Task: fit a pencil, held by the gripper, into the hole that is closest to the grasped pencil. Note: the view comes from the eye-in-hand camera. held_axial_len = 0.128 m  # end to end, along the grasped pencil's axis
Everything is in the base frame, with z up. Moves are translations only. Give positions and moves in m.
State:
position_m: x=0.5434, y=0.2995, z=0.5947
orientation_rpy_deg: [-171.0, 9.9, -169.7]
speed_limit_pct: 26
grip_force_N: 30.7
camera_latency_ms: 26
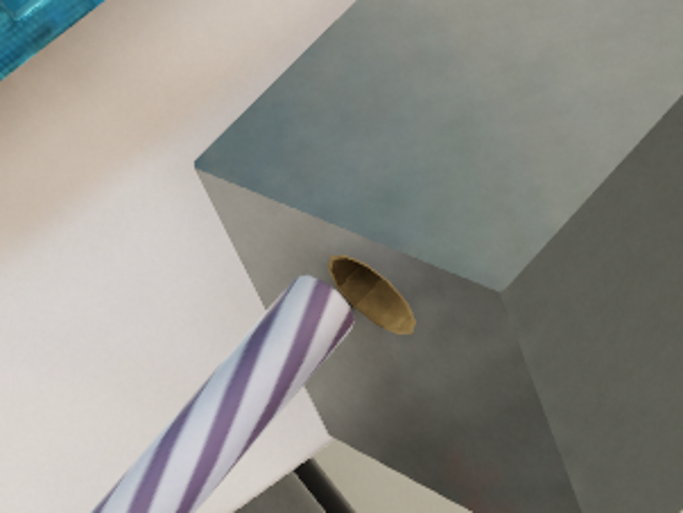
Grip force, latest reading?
30.7 N

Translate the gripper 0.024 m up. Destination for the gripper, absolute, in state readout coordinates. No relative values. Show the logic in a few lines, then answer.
Now at x=0.5434, y=0.2995, z=0.5947
Move by x=0.0000, y=0.0000, z=0.0240
x: 0.5434 + 0.0000 = 0.5434
y: 0.2995 + 0.0000 = 0.2995
z: 0.5947 + 0.0240 = 0.6187
So: x=0.5434, y=0.2995, z=0.6187
